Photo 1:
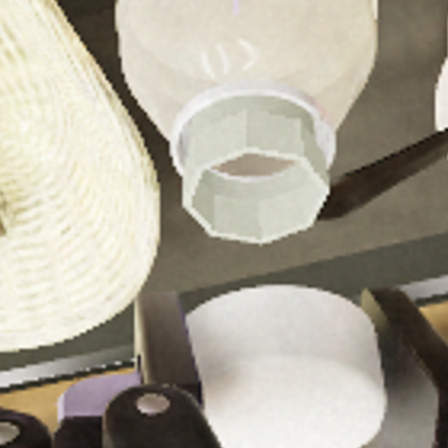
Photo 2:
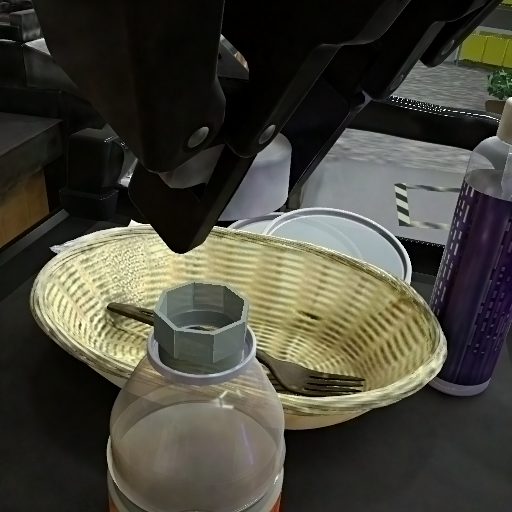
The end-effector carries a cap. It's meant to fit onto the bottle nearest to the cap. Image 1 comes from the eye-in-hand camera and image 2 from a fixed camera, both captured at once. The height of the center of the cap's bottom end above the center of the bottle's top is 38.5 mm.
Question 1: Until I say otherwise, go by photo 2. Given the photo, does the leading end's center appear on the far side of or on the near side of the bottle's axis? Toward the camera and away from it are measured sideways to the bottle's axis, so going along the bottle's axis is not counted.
near side
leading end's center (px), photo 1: [272, 346]
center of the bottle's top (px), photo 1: [255, 198]
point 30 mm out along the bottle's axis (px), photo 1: [265, 324]
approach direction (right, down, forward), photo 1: [0.04, -0.73, 0.68]
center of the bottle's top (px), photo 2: [202, 305]
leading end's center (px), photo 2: [221, 190]
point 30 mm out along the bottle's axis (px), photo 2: [204, 213]
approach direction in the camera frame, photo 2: [-0.07, 0.86, 0.50]
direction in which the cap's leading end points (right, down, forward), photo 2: [-0.06, 0.86, 0.51]
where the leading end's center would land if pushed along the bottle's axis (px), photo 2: [216, 313]
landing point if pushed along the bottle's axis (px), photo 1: [258, 178]
